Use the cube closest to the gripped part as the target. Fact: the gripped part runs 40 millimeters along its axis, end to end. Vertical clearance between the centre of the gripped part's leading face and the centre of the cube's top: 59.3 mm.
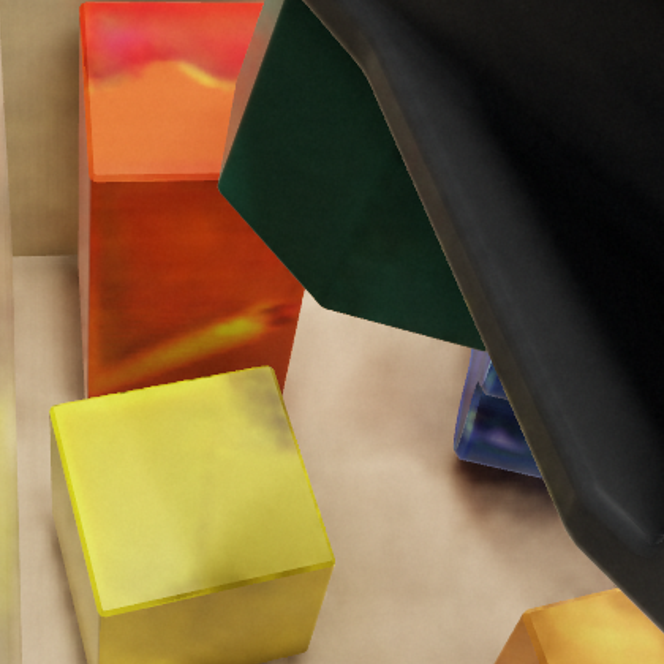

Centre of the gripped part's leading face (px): (413, 188)
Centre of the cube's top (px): (190, 482)
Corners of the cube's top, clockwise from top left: (46, 403), (273, 360), (339, 563), (98, 617)
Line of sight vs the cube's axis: 28 degrees
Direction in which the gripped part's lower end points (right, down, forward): [-0.30, 0.62, 0.73]
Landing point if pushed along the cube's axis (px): (331, 479)
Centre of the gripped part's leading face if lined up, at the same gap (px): (228, 186)
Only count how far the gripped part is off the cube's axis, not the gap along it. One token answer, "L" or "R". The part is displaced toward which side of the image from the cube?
R
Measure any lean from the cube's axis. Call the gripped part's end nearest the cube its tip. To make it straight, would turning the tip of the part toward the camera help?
No
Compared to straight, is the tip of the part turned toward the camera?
Yes
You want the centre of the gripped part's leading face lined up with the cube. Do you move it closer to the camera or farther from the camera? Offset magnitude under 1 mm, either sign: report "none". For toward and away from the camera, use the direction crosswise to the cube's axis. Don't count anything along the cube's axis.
Closer
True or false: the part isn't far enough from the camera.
False
